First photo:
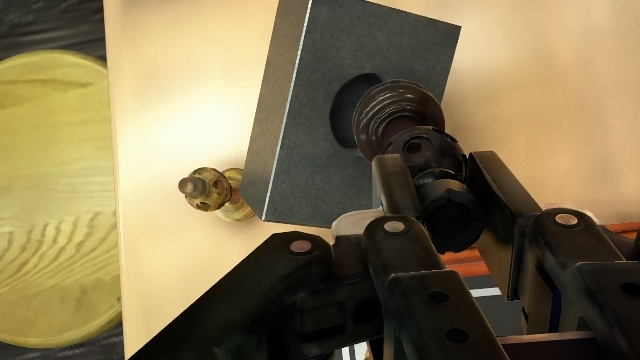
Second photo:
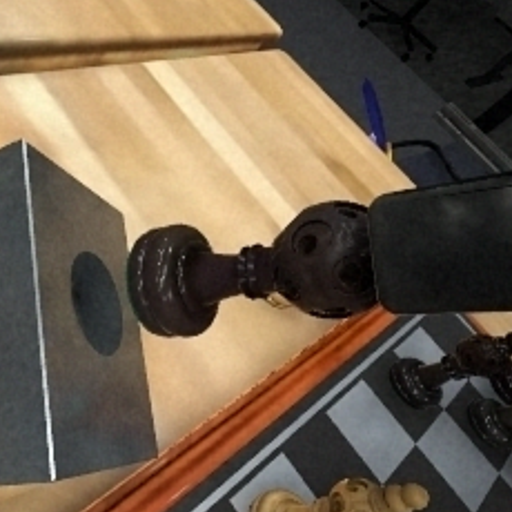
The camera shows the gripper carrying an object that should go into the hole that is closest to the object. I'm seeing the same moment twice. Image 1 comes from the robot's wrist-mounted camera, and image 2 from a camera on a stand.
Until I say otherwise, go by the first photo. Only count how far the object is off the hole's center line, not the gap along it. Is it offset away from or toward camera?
Away

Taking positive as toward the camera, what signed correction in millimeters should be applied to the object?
+0.9 mm

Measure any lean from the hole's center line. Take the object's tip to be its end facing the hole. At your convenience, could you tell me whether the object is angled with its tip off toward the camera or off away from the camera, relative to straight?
Away
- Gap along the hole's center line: 18.6 mm
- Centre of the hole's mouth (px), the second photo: x=98, y=302
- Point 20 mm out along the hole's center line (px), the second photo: x=162, y=286
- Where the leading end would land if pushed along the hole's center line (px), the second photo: x=99, y=298

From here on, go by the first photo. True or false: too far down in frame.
False

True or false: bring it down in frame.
True
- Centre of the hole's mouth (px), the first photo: x=368, y=115
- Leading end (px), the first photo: x=395, y=120
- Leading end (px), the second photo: x=159, y=283
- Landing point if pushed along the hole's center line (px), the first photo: x=372, y=111
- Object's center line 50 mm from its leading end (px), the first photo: x=425, y=178
